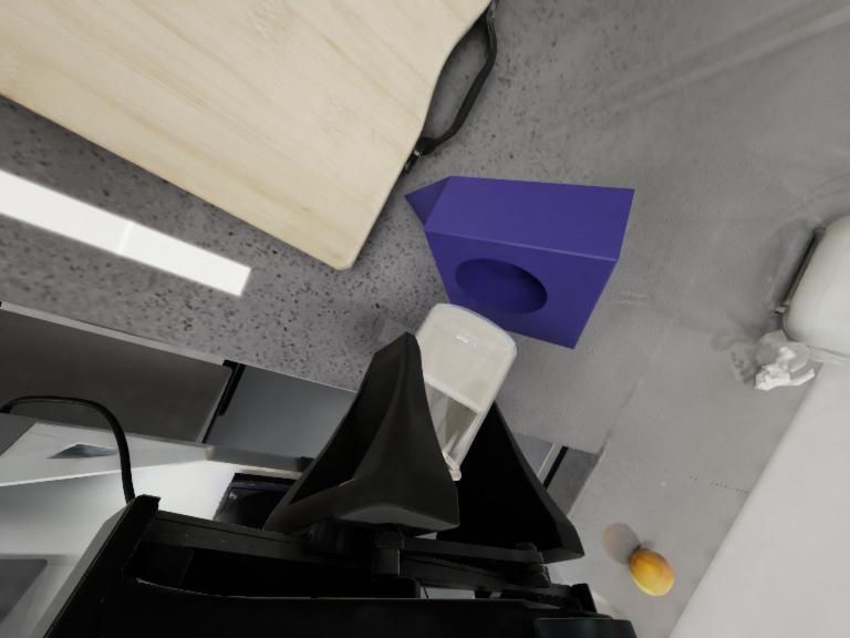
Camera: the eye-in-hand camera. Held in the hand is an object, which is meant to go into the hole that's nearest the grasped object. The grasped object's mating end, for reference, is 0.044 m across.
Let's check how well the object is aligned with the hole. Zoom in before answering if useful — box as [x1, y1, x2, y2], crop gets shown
[340, 200, 610, 470]
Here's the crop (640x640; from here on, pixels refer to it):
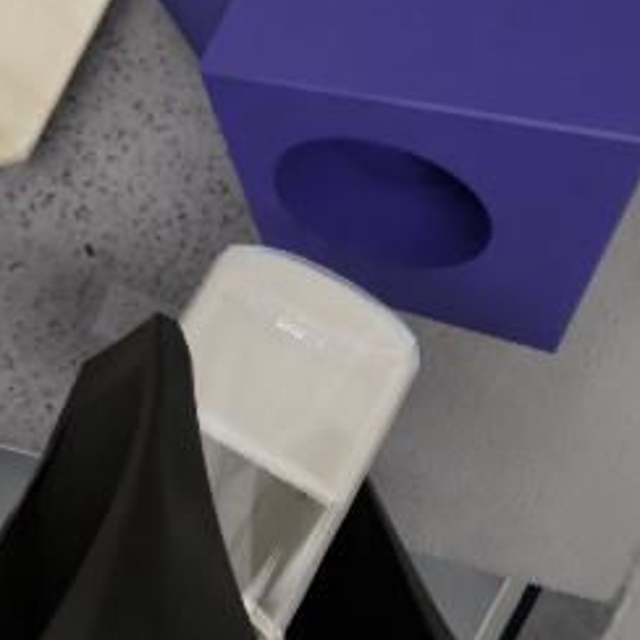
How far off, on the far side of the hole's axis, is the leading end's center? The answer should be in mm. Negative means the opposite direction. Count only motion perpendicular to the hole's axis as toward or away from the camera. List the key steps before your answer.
Leading end at (324, 295), hole at (375, 209)
Gap along the axis ≈ 21.3 mm
Pushed straight in, it lands at (359, 206)
Its miss has a component of 1.7 px away from the camera
Scale that way ≈ 2.47 px/mm
Offset = 1.7 / 2.47 = 0.7 mm
Answer: +0.7
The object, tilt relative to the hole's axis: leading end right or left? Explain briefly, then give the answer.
Leading end at (324, 295)
30 mm back along its center line: (248, 431)
If it were straight, that would be at (267, 438)
The difference has a component of 20.5 px left
At about 5.48 px/mm, that's 20.5 / 5.48 = 3.7 mm
Its rear end leans asin(3.7 / 30) = 7° that way, so its leading end points right
Answer: right
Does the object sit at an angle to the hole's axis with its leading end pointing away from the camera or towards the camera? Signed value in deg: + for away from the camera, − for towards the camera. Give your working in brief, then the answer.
If it were straight, the object would be seen about 68° from end-on
It's seen about 75° from end-on
Its rear end leans 75 - 68 = 7° away from the camera, so its leading end points towards the camera
Answer: -7
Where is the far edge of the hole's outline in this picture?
(356, 255)
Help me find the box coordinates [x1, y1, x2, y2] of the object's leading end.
[235, 238, 420, 348]
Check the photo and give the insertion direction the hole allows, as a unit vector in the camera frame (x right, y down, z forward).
[0.40, -0.86, 0.33]
